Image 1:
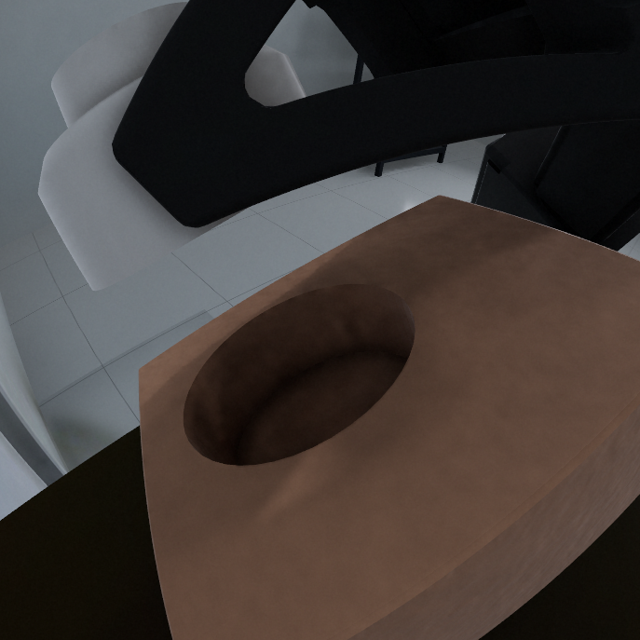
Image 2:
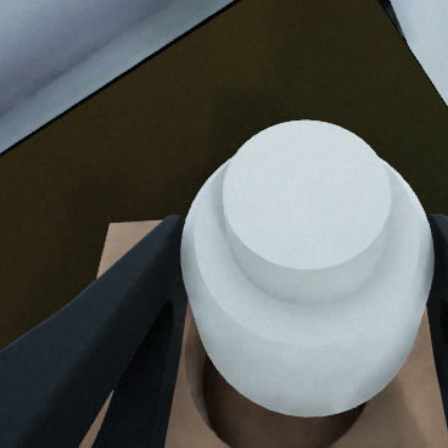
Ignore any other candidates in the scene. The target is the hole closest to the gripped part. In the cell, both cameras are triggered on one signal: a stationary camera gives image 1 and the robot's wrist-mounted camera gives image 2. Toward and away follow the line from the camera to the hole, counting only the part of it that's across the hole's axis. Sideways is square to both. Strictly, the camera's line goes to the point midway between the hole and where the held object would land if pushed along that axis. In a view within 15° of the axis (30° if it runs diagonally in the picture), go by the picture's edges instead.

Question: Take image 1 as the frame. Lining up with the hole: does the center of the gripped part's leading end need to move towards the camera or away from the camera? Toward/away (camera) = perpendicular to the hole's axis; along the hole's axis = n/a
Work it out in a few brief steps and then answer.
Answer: Image 1: leading end at (206, 210), hole at (290, 359)
Image 2: leading end at (306, 282), hole at (281, 340)
Let g be the gap along the axis, d the offset away from image 1's camera, and s the offset to the right in image 1
s ≈ -0.2 mm
In image 1 it looks 29.8 mm out along the axis: 0.83 g + 0.55 d = 29.8
In image 2 it looks 7.8 mm across the axis (right is positive): 0.96 d - 0.3 s = 7.8
Solving: g = 30.6 mm, d = 8.1 mm
So: towards
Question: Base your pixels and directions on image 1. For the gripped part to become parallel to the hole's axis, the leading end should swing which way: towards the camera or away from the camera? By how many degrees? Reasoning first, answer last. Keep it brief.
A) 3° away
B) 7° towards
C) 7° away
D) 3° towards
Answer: Leading end at (206, 210)
30 mm back along its center line: (133, 61)
If it were straight, that would be at (133, 59)
The difference has a component of 2.0 px away from the camera
At about 1.19 px/mm, that's 2.0 / 1.19 = 1.7 mm
Its rear end leans asin(1.7 / 30) = 3° that way, so its leading end points towards the camera
So: A
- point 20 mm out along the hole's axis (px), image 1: (240, 271)
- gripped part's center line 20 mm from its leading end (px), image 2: (305, 230)
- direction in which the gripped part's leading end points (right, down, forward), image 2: [0.03, 0.69, 0.72]
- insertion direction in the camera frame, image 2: [0.08, 0.69, 0.72]
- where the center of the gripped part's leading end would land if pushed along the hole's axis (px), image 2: (314, 338)
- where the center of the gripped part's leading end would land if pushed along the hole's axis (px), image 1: (278, 340)
